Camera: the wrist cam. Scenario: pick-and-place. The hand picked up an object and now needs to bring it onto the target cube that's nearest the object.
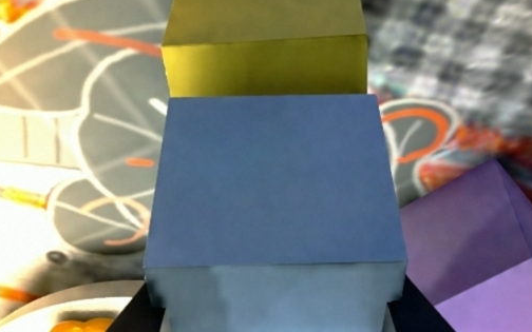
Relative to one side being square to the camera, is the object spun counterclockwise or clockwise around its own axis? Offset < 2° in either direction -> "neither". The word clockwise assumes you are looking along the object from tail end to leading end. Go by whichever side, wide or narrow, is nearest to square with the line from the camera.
neither
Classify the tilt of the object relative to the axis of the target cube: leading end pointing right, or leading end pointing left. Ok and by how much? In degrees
Left, 1°
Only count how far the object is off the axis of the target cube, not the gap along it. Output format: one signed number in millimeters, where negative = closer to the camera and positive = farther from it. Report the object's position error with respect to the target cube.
9.3
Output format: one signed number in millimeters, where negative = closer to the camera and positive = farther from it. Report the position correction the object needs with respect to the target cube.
-9.3
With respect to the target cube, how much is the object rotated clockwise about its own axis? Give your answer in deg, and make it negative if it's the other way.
4
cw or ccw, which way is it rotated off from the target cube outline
cw
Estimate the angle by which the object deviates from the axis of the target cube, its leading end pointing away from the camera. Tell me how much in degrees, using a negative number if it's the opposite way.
-6
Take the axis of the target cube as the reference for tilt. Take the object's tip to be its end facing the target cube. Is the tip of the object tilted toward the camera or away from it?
toward
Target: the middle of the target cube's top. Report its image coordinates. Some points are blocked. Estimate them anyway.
(272, 122)
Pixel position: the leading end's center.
(274, 168)
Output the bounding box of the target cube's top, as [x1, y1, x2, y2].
[158, 32, 368, 198]
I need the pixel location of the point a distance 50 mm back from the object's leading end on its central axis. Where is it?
(277, 305)
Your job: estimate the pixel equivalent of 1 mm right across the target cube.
3.1
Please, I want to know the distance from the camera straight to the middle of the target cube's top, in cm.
22.5 cm
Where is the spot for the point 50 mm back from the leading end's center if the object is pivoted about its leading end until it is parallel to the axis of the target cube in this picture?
(273, 293)
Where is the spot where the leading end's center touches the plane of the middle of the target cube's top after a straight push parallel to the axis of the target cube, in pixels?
(274, 145)
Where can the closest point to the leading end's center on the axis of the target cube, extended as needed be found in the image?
(271, 145)
